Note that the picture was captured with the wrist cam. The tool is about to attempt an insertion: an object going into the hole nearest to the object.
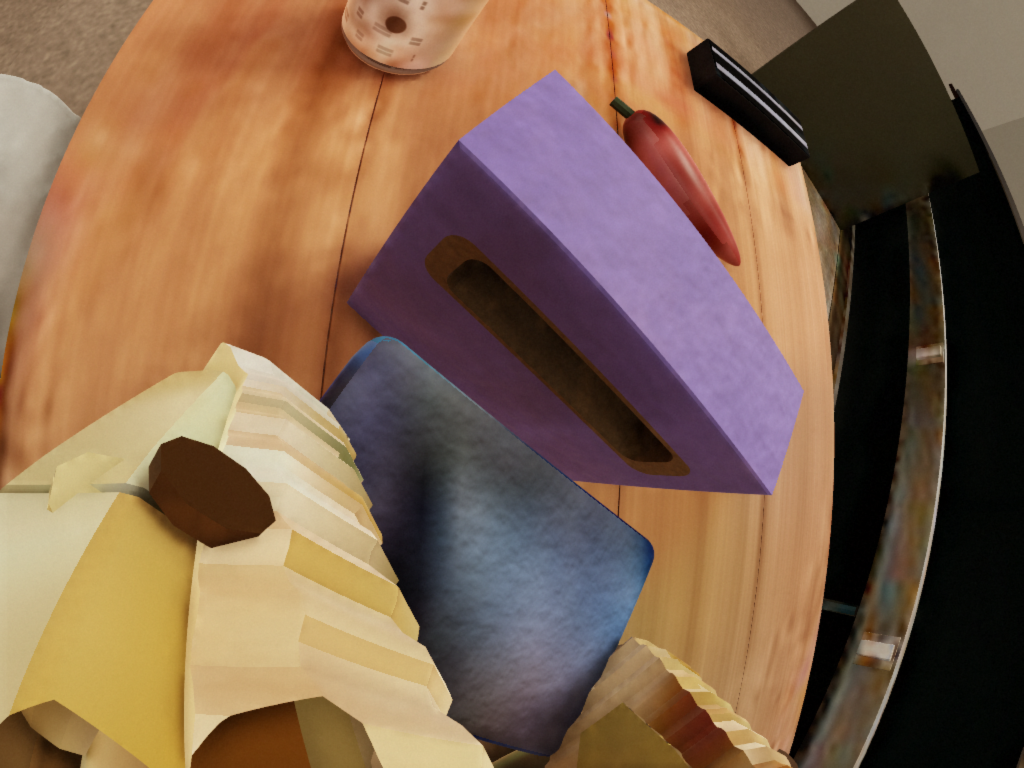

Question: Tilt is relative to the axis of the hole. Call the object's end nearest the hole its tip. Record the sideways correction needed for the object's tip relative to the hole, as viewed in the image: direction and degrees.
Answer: Right, 5°
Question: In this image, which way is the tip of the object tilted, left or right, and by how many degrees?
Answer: Left, 5 degrees
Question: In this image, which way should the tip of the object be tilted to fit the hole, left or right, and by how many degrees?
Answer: Right, 5 degrees
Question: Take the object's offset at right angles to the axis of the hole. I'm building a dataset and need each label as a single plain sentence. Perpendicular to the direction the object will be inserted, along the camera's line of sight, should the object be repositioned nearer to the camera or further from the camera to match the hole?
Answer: It should be repositioned further from the camera.
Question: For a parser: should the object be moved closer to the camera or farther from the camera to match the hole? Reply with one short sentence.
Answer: It should be moved farther from the camera.
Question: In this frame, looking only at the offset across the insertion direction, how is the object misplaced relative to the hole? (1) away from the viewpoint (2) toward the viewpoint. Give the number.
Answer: 2
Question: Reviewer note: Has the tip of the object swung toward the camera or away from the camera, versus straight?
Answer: The tip has swung 4° away from the camera.
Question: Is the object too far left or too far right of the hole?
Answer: right
